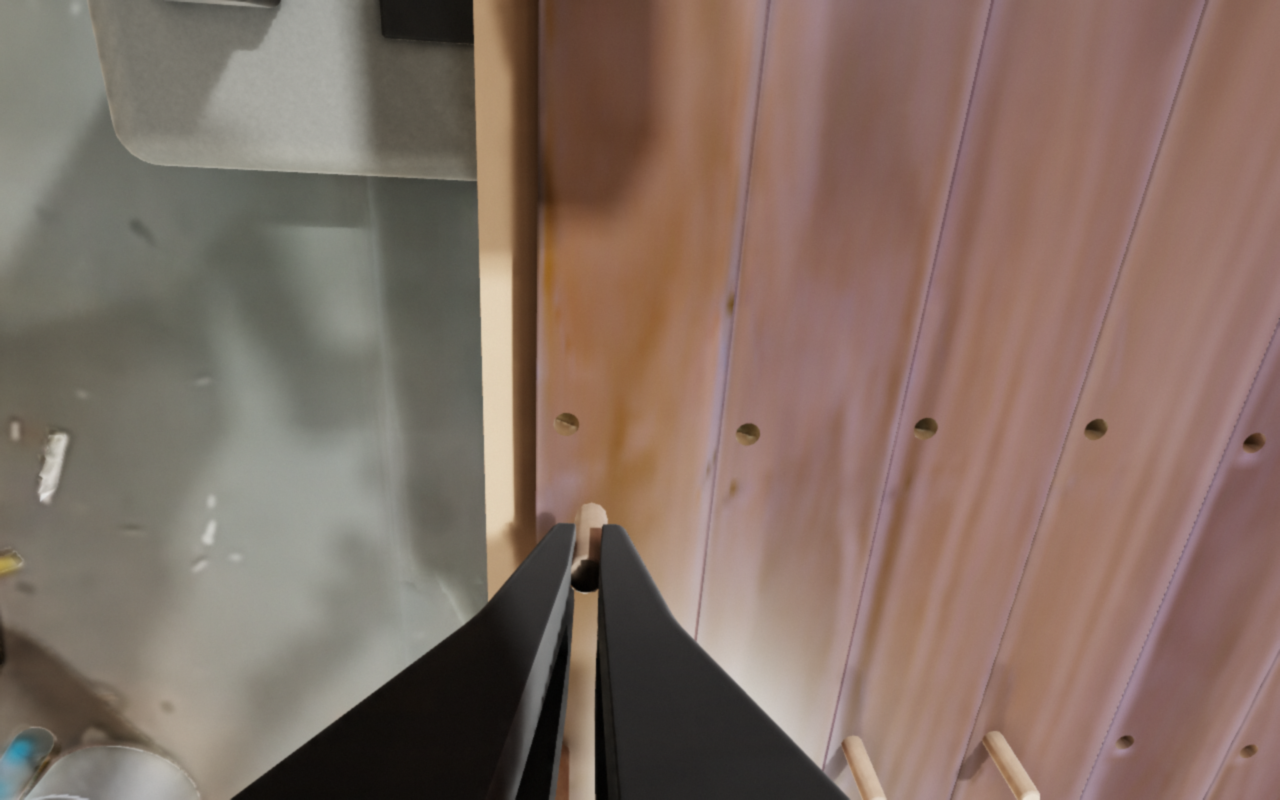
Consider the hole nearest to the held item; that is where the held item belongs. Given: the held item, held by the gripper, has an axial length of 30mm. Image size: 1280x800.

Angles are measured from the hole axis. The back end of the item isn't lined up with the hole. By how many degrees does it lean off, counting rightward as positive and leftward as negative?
-3°

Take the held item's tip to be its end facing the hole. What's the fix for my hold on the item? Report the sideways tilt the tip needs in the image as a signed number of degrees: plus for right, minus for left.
-3°

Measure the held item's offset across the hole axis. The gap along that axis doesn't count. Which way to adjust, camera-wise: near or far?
Near.

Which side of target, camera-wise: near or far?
Far.

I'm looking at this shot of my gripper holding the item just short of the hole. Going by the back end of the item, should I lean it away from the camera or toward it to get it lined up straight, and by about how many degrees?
Away from the camera, 17°

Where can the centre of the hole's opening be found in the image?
(566,424)

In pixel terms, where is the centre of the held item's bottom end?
(591,517)

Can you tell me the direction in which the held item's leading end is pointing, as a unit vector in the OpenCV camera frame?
[-0.04, -0.11, 0.99]

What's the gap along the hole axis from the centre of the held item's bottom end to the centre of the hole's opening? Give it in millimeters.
30.9 mm

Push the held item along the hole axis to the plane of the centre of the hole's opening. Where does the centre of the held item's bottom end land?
(588,438)
